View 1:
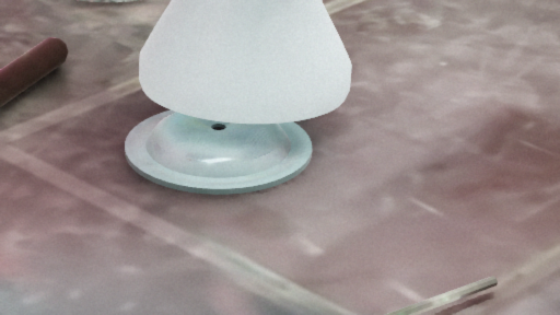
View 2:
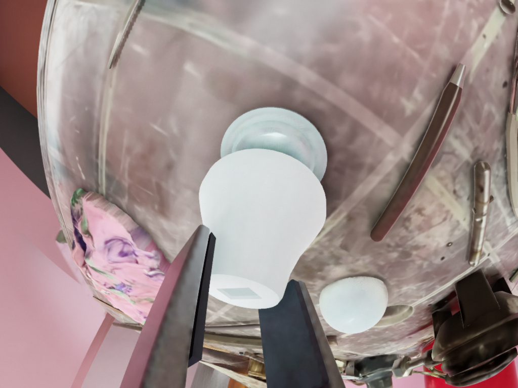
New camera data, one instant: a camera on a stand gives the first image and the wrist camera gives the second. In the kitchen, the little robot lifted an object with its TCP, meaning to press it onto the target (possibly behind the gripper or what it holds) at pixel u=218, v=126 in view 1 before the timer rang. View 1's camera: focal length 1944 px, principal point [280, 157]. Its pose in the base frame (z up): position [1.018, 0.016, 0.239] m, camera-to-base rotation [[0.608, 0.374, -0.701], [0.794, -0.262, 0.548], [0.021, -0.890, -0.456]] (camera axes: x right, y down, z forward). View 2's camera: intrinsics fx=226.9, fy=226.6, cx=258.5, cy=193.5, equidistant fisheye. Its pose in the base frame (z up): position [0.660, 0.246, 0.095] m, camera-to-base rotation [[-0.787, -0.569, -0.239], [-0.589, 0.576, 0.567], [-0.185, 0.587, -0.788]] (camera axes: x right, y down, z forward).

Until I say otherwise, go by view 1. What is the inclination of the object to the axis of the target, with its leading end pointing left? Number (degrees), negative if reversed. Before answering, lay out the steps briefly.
Leading end at [244, 87]
20 mm back along its center line: [247, 17]
If it were straight, that would be at [245, 19]
The difference has a component of 2.6 px right
At about 3.7 px/mm, that's 2.6 / 3.7 = 0.7 mm
Its back end leans asin(0.7 / 20) = 2° that way, so its leading end points left
=> 2
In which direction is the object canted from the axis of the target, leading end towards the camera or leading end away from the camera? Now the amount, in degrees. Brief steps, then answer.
If it were straight, the object would be seen about 65° from end-on
It's seen about 70° from end-on
Its back end leans 70 - 65 = 5° away from the camera, so its leading end points towards the camera
=> 5° towards
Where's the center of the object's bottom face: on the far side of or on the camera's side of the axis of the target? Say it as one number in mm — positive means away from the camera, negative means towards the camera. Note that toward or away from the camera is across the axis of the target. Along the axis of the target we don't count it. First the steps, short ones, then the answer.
View 1: leading end at [244, 87], target at [218, 126]
View 2: leading end at [263, 200], target at [270, 165]
Let g be the gap along the axis, d the offset away from view 1's camera, and s the offset to the right in view 1
s ≈ 6.9 mm
In view 1 it looks 11.0 mm out along the axis: 0.9 g + 0.44 d = 11.0
In view 2 it looks 16.6 mm out along the axis: 0.5 g + 0.75 d + 0.42 s = 16.6
Solving: g = 4.9 mm, d = 15.0 mm
=> 15.0
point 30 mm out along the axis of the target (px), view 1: [219, 24]
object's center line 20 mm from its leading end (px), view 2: [254, 234]
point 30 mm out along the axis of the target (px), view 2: [258, 209]
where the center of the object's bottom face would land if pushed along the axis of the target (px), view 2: [265, 194]
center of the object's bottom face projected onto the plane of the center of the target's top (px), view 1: [244, 103]
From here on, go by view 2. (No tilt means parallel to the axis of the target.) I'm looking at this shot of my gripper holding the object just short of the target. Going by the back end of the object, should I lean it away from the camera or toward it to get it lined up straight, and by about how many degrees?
Toward the camera, 6°
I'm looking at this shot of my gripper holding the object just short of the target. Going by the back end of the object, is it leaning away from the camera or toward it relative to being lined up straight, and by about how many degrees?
Away from the camera, 6°
